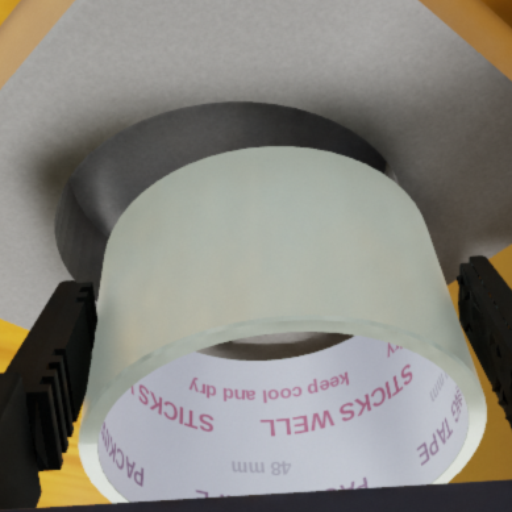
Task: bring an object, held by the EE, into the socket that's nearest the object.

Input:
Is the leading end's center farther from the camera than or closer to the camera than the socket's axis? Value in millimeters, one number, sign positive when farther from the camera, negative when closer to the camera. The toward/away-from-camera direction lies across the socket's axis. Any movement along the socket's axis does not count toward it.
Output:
8.6
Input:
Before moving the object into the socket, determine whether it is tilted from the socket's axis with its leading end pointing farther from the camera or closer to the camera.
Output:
farther
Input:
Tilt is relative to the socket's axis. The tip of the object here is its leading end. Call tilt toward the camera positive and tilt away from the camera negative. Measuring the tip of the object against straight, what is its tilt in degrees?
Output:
-3°
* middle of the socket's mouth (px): x=232, y=237
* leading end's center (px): x=268, y=270
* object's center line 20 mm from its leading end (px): x=274, y=335
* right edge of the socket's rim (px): x=404, y=224
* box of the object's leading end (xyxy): [103, 145, 429, 368]
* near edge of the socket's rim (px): x=220, y=102
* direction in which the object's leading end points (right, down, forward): [-0.07, -0.58, 0.81]
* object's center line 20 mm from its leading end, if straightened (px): x=274, y=338
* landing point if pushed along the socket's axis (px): x=267, y=256
